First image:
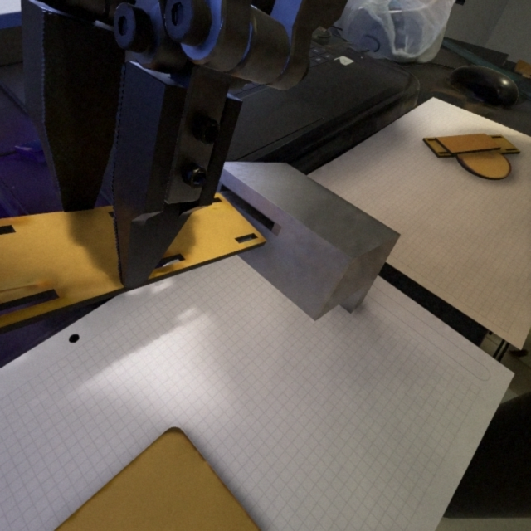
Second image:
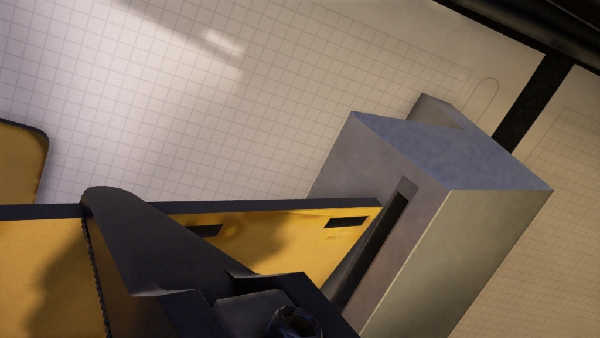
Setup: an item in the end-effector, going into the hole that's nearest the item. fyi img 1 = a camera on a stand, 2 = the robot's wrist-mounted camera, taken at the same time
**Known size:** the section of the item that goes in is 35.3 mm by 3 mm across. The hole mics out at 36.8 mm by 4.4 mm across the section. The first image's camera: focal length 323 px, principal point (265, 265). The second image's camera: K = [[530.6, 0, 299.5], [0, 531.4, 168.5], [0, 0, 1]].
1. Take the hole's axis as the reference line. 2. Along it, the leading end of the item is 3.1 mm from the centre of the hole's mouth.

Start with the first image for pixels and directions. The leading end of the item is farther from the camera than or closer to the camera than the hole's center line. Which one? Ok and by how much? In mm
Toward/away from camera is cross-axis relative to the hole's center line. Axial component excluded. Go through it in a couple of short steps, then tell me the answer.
The first image: leading end at (241, 218), hole at (245, 206)
The second image: leading end at (342, 251), hole at (366, 255)
Let g be the gap along the axis, d the offset away from the first image's camera, and s the offset downward in the first image
s ≈ 5.2 mm
In the first image it looks 2.8 mm out along the axis: 0.67 g + 0.74 d - 0.02 s = 2.8
In the second image it looks -1.9 mm across the axis (down is positive): -0.99 d - 0.16 s = -1.9
Solving: g = 3.1 mm, d = 1.1 mm
So: 1.1 mm farther
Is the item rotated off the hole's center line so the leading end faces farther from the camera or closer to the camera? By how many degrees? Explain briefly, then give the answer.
If it were straight, the item would be seen about 43° from end-on
It's seen about 43° from end-on
Its back end leans 43 - 43 = 0°
So: 0°
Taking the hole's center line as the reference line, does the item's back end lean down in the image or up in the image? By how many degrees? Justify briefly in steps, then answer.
Leading end at (241, 218)
50 mm back along its center line: (149, 238)
If it were straight, that would be at (147, 235)
The difference has a component of 3.7 px down in the image
At about 2.81 px/mm, that's 3.7 / 2.81 = 1.3 mm
Its back end leans asin(1.3 / 50) = 1° that way, so its leading end points up in the image
So: 1° down
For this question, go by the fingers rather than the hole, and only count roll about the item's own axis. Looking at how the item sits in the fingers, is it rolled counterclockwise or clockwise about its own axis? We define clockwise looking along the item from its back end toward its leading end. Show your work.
Across its leading end, its midline runs from (218, 195) to (265, 243)
Square in the fingers, that would run from (216, 199) to (268, 238)
So it's rolled about 9° clockwise
So: clockwise
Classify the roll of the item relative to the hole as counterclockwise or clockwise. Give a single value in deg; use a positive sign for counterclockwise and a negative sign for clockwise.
-9
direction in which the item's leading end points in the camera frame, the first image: [0.61, -0.26, 0.75]
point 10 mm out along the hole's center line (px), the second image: (340, 258)
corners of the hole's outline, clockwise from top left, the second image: (396, 190), (409, 201), (339, 315), (329, 303)
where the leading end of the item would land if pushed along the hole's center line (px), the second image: (350, 250)
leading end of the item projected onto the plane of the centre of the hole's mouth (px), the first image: (245, 217)
